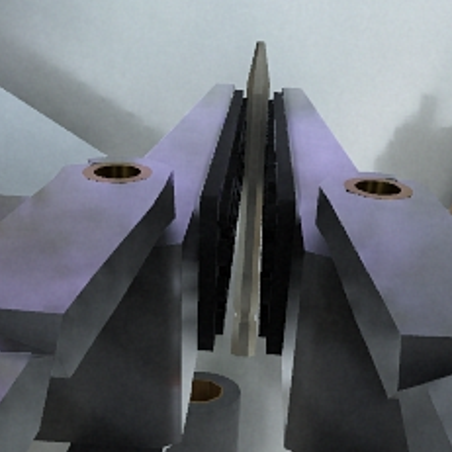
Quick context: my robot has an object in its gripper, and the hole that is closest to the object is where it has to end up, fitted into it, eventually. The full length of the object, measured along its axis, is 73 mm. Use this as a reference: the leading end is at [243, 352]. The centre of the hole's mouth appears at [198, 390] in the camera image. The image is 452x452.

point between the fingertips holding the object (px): [255, 137]
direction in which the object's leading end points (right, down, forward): [-0.06, 0.98, 0.18]
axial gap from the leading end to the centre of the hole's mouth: 11.9 mm
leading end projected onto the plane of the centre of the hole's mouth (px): [240, 396]
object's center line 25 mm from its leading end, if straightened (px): [248, 254]
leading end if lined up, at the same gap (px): [199, 347]
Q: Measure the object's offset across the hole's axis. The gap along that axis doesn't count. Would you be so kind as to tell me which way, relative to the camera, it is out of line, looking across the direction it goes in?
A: Toward the camera
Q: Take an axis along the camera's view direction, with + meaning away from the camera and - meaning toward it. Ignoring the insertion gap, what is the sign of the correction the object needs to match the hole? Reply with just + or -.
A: +
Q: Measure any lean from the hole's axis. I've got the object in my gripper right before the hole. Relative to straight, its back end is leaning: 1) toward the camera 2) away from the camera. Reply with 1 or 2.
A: 2
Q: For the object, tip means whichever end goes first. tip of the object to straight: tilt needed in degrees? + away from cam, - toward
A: +4°
